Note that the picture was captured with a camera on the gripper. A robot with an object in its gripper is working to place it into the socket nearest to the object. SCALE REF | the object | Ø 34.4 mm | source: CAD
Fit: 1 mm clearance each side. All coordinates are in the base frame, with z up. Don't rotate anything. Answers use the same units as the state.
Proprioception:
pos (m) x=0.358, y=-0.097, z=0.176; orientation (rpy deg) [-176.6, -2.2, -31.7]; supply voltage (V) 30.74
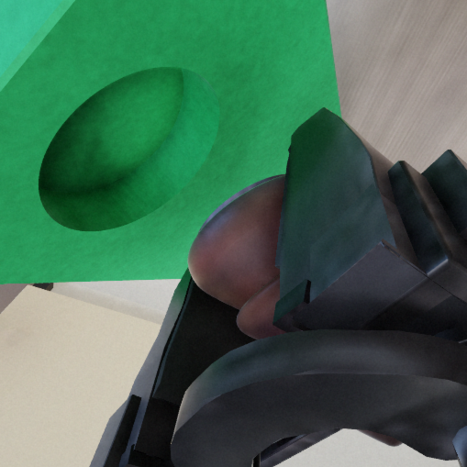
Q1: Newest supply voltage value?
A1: 30.74 V
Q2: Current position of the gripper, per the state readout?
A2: x=0.358, y=-0.097, z=0.176
